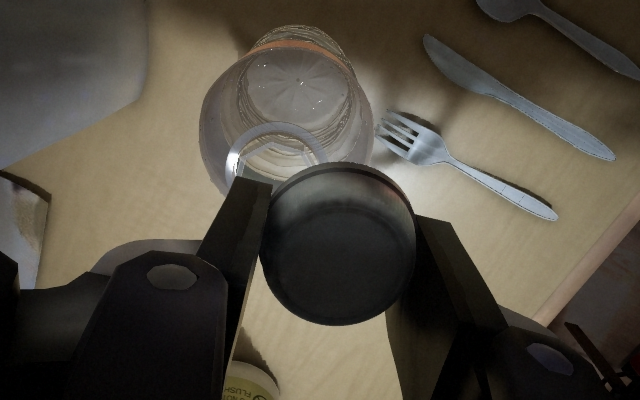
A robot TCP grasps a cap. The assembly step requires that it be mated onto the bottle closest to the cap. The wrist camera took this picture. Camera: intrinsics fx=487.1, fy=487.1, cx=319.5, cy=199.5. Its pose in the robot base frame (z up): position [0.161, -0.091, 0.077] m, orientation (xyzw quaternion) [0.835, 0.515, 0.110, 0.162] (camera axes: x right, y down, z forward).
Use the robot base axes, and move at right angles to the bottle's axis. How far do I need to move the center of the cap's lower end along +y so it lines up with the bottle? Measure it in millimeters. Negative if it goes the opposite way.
-16.3

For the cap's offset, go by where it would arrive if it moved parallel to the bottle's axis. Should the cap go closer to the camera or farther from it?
Farther

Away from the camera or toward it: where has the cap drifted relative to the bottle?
Toward it

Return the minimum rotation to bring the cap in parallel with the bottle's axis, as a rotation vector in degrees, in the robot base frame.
[-1, -1, 0]

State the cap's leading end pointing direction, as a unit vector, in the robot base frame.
[-0.01, 0.03, -1.00]

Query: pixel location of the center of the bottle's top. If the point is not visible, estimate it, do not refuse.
[276, 183]

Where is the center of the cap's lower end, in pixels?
[337, 235]

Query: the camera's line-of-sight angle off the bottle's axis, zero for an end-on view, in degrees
21

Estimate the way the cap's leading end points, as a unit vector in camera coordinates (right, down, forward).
[0.00, -0.40, 0.91]

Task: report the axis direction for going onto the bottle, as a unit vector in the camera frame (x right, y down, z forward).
[-0.02, -0.38, 0.92]
